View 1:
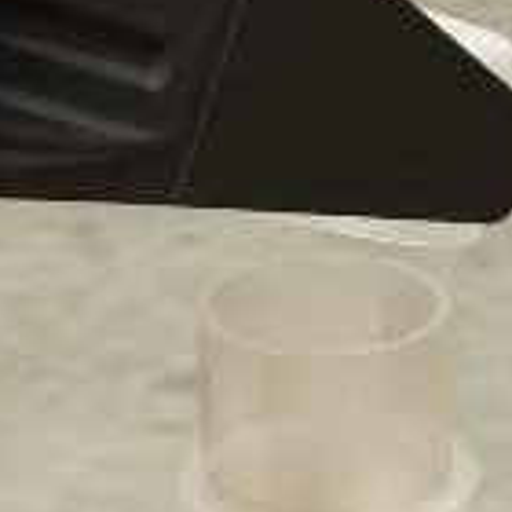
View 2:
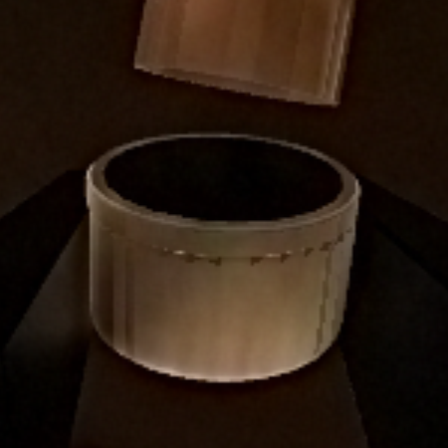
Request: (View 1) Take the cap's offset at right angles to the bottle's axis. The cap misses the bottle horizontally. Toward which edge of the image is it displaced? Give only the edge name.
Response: left
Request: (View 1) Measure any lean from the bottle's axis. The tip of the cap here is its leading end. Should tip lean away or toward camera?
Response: away
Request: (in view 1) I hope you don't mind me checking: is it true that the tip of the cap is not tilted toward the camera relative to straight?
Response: No
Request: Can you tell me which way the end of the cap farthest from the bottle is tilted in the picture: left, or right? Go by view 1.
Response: Right
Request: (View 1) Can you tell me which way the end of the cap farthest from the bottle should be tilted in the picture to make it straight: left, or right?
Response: Left
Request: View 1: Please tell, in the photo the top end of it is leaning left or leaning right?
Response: right
